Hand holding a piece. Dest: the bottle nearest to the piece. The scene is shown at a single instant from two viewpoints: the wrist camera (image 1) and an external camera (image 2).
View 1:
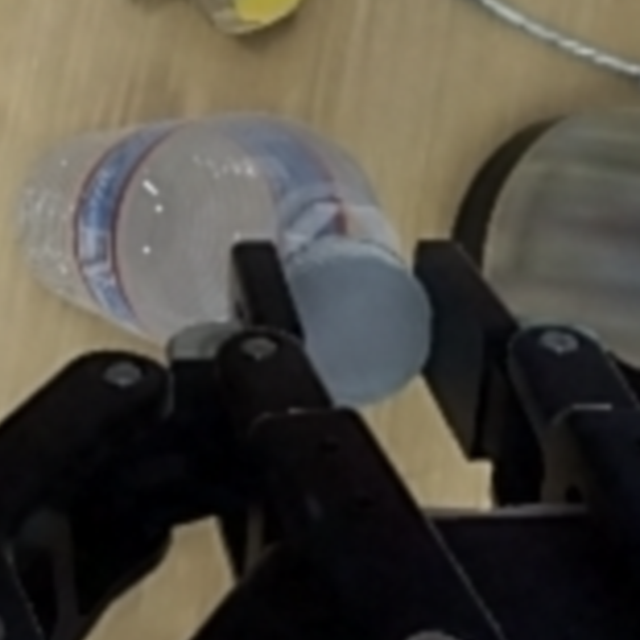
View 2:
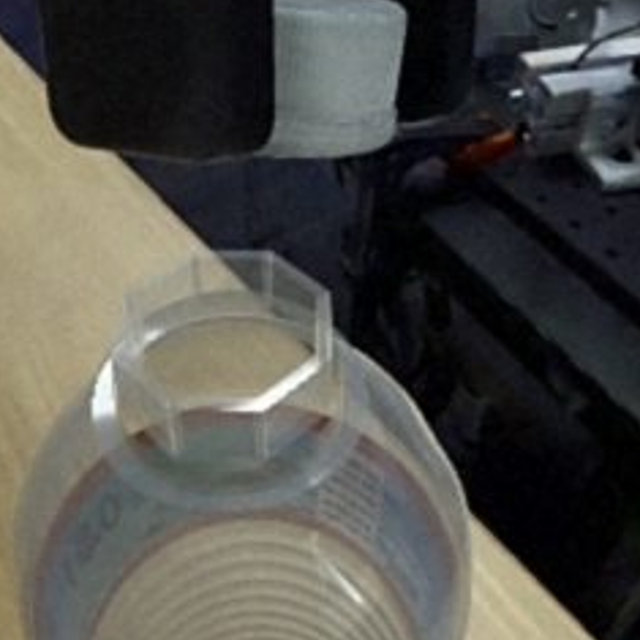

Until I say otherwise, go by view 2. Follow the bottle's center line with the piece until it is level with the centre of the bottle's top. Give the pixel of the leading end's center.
[254, 232]
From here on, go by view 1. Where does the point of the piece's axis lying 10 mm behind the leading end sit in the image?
[350, 329]
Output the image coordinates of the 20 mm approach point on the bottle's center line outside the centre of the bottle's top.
[411, 270]
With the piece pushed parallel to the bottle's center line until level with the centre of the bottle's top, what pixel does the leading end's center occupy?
[298, 301]
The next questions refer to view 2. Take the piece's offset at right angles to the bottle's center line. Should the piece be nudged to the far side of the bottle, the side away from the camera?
No
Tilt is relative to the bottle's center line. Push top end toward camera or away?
toward
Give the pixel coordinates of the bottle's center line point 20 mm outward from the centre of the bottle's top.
[209, 162]
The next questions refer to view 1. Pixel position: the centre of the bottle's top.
[352, 260]
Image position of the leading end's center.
[339, 312]
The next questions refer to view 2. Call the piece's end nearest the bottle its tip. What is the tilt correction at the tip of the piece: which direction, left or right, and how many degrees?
Right, 9.0°
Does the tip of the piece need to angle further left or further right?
Further right
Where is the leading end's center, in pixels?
[249, 115]
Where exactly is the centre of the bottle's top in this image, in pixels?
[223, 322]
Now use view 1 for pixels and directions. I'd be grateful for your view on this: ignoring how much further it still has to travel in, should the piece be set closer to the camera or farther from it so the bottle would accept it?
farther
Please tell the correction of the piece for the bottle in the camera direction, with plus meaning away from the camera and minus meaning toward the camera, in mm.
+10.1 mm
